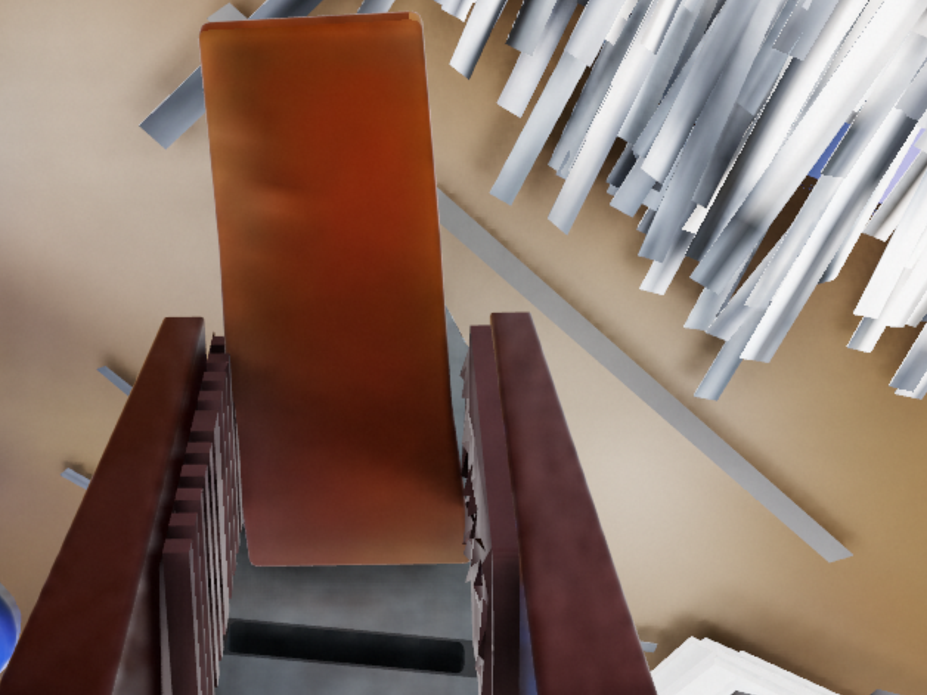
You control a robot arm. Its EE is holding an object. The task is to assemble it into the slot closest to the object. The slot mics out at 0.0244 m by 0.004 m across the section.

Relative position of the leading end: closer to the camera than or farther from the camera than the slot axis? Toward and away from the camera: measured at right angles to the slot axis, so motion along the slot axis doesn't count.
Farther

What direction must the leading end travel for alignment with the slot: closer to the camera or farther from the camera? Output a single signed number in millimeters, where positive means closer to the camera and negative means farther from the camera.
6.0

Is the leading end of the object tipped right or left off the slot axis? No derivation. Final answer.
Right

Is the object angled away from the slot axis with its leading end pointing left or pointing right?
Right

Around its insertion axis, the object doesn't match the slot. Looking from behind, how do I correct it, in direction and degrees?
Clockwise by 2°

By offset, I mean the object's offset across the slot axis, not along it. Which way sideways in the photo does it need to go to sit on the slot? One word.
left

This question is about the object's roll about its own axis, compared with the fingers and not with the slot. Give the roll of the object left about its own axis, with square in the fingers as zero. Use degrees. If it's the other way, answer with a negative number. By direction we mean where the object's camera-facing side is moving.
1
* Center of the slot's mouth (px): (346, 647)
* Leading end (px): (361, 559)
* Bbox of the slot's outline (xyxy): [225, 620, 465, 673]
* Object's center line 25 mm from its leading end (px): (343, 381)
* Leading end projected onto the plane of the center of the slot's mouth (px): (356, 601)
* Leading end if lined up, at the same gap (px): (349, 604)
